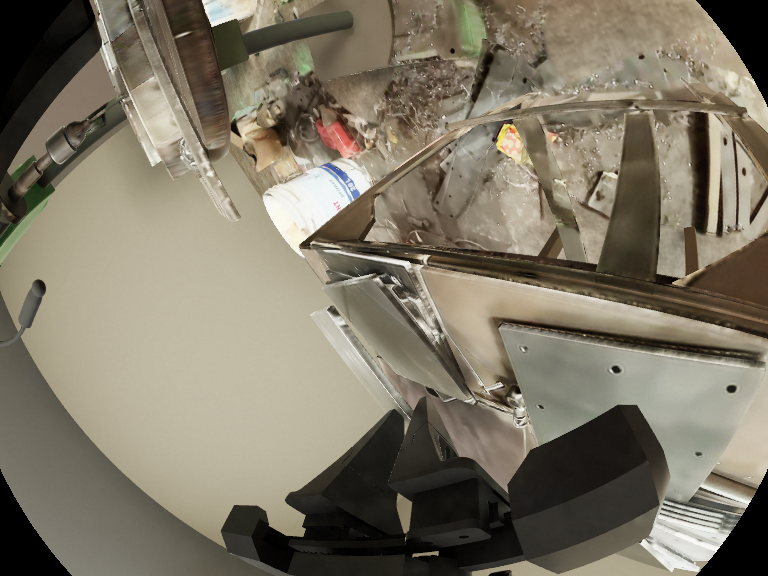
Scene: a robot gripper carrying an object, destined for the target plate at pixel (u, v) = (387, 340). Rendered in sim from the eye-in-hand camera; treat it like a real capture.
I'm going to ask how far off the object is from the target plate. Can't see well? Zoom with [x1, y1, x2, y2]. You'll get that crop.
[240, 90, 690, 540]
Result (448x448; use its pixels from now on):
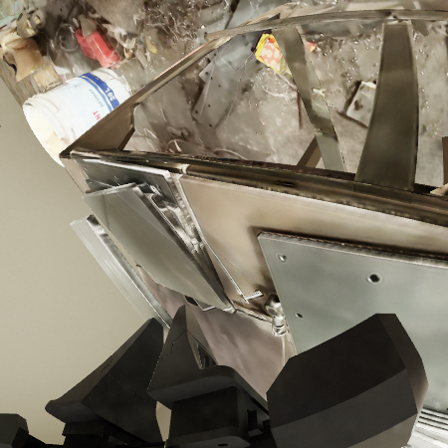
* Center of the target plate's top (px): (146, 249)
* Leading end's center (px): (133, 289)
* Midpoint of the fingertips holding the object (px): (172, 314)
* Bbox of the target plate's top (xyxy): [80, 184, 232, 314]
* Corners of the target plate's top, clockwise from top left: (80, 196), (131, 184), (232, 314), (154, 283)
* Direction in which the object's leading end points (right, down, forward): [0.76, -0.57, 0.32]
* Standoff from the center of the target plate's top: 37 mm
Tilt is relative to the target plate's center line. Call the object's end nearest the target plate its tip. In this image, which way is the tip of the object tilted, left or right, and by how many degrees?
Right, 6.8 degrees
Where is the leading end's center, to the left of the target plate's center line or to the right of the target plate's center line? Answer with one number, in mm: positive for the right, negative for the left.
14
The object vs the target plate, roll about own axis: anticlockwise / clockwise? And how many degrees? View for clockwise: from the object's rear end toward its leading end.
Anticlockwise, 7.4°
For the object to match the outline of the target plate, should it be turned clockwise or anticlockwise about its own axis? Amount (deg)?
Clockwise, 7.4°
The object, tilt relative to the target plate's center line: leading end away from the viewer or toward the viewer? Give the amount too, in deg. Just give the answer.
Toward, 1.9°
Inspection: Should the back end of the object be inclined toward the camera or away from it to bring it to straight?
The back end should be inclined 1.9° toward the camera.
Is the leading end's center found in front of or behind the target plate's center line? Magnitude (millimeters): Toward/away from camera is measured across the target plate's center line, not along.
Unclear from this view: probably between 40 mm in front and 26 mm in front. A closer look or another angle would help.
